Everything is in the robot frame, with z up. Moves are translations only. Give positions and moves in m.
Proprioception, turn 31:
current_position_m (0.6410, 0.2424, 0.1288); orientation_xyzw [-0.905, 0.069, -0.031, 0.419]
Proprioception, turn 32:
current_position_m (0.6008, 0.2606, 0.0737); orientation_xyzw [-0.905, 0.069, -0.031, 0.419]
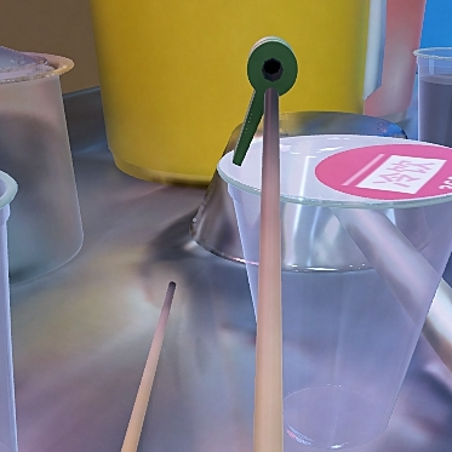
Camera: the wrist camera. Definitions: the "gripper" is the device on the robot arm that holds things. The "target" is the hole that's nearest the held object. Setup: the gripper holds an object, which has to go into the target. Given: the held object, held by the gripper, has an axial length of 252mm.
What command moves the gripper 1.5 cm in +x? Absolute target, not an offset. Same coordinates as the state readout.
(0.6158, 0.2606, 0.0737)
